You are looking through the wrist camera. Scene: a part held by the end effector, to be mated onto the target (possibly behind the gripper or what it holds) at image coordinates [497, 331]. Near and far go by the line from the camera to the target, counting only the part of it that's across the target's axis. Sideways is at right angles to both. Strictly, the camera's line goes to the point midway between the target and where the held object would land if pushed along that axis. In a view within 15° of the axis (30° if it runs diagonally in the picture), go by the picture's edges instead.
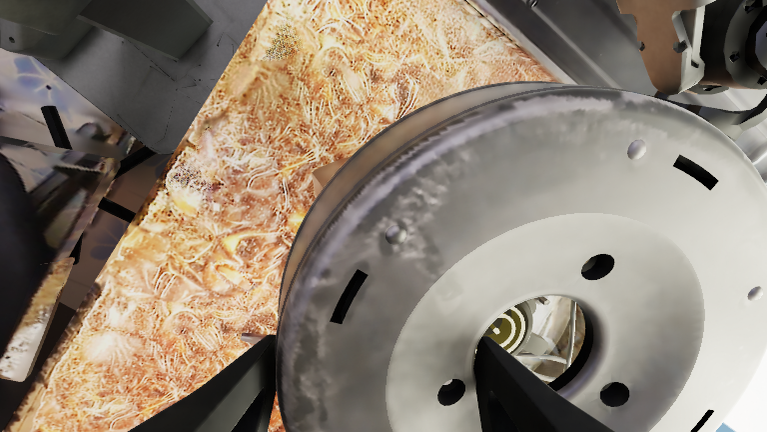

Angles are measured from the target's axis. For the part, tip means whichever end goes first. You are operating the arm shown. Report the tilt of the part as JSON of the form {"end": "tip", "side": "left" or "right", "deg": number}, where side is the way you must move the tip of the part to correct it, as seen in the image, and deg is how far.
{"end": "tip", "side": "left", "deg": 4.8}
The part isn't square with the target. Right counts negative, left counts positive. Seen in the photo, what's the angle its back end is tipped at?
4.8°
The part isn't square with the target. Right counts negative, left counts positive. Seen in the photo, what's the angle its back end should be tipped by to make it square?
-4.8°
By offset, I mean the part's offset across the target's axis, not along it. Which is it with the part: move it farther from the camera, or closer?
Move it farther from the camera, 20.5 mm.
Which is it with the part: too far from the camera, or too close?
Too close to the camera, 20.5 mm.
